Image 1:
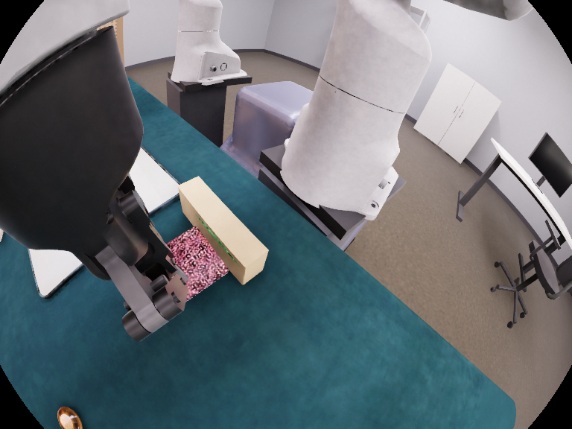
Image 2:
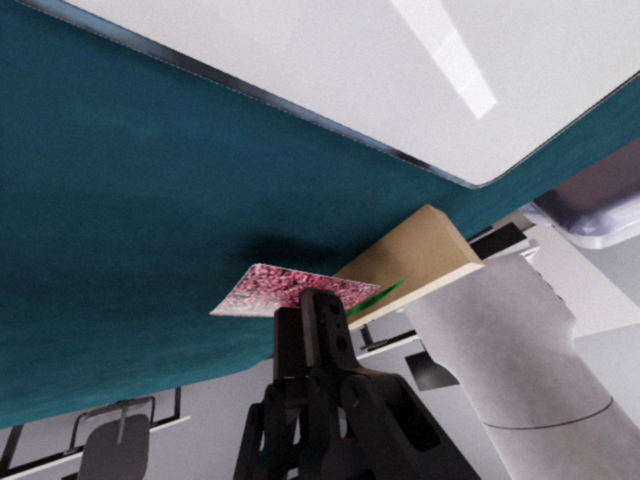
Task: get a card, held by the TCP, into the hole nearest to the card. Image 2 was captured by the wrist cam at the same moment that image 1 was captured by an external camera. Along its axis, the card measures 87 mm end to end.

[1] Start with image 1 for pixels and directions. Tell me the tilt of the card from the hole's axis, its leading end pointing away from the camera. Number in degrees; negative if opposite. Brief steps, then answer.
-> If it were straight, the card would be seen about 75° from end-on
It's seen about 82° from end-on
Its tail end leans 82 - 75 = 7° further from the camera, so its leading end points nearer to the camera
=> -7
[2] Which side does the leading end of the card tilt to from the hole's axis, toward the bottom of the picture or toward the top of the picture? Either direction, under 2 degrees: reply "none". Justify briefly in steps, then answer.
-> Leading end at [211, 246]
30 mm back along its center line: [183, 264]
If it were straight, that would be at [183, 264]
The difference has a component of 0.5 px toward the bottom of the picture
At about 1.17 px/mm, that's 0.5 / 1.17 = 0.4 mm
Its tail end leans asin(0.4 / 30) = 1° that way, so its leading end points toward the top of the picture
=> none
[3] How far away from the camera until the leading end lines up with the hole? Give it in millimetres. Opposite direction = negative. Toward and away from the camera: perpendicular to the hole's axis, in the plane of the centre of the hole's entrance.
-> 0.0
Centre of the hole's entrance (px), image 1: [215, 237]
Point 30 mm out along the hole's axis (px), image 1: [187, 254]
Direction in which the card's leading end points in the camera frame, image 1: [0.73, -0.49, 0.48]
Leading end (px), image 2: [352, 305]
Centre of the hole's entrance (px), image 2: [364, 305]
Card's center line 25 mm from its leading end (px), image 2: [326, 303]
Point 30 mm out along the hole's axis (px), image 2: [334, 308]
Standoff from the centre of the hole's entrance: 7.7 mm
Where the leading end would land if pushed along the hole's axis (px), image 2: [359, 304]
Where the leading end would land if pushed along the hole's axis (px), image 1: [218, 242]
